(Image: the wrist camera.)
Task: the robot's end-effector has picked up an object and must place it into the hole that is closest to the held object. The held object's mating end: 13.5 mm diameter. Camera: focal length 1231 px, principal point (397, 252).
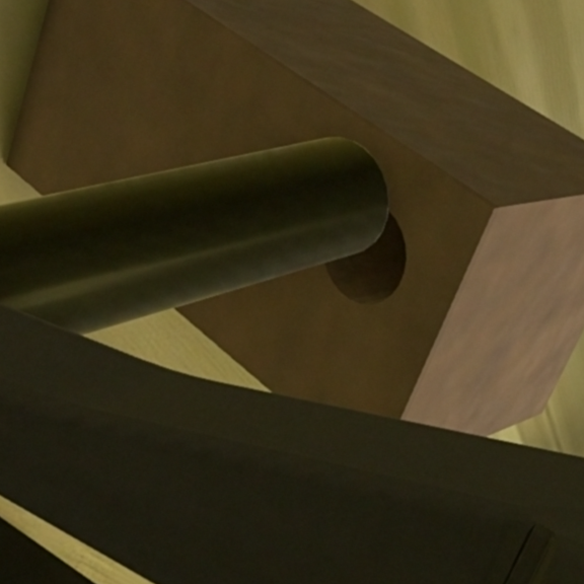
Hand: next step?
Tilt the object's rear end 6 degrees toward the top of the picture, pivoting on its leading end. Shift the object 7 mm toward the bottom of the picture and 13 mm further from the camera. Then push it straight in.

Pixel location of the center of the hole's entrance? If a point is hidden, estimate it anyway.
(363, 250)

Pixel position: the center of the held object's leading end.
(344, 194)

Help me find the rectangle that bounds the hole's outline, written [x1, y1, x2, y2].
[322, 197, 406, 304]

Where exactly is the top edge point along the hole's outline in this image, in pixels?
(355, 196)

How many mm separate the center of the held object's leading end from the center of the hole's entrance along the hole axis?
17 mm

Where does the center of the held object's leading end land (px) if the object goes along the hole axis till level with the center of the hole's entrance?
(432, 184)

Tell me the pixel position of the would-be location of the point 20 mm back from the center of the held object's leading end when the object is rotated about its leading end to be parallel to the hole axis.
(218, 209)
